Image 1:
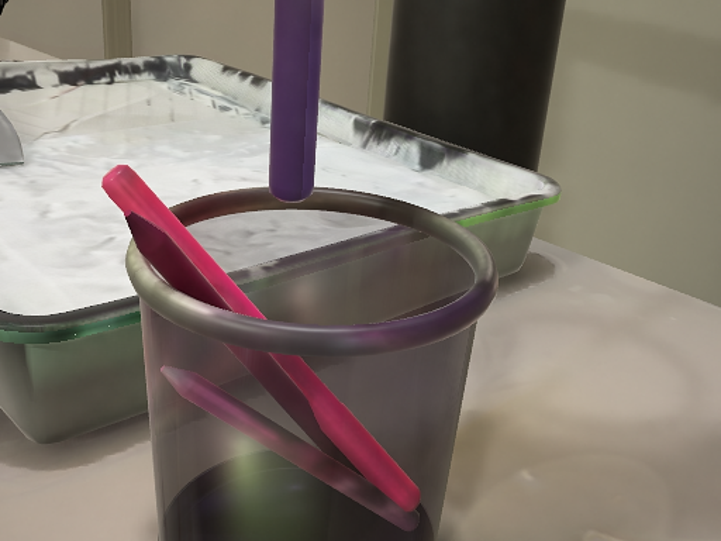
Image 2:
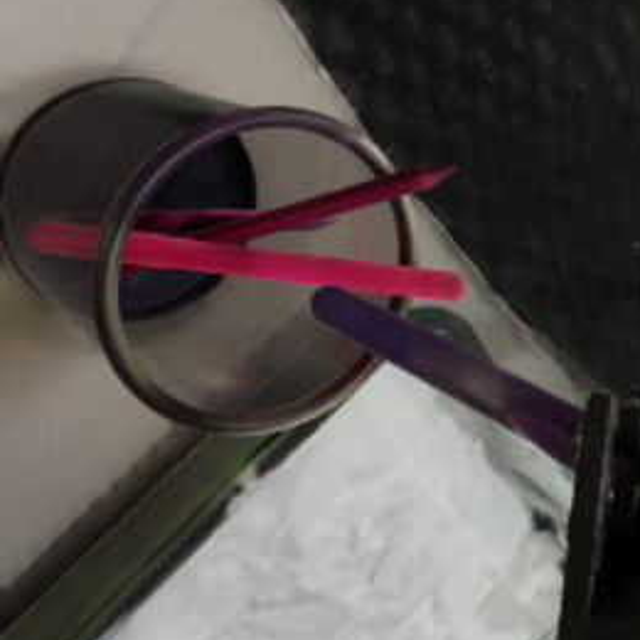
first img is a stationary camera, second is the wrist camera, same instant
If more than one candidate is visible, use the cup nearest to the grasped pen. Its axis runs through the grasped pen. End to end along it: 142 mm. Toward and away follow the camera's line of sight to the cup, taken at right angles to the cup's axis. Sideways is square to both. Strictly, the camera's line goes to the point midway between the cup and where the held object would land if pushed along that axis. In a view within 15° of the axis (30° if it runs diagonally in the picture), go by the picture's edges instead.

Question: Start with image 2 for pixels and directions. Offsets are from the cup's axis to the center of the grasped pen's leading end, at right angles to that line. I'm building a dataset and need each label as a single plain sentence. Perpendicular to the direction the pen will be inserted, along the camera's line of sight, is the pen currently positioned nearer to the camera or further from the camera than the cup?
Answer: It is positioned further from the camera.
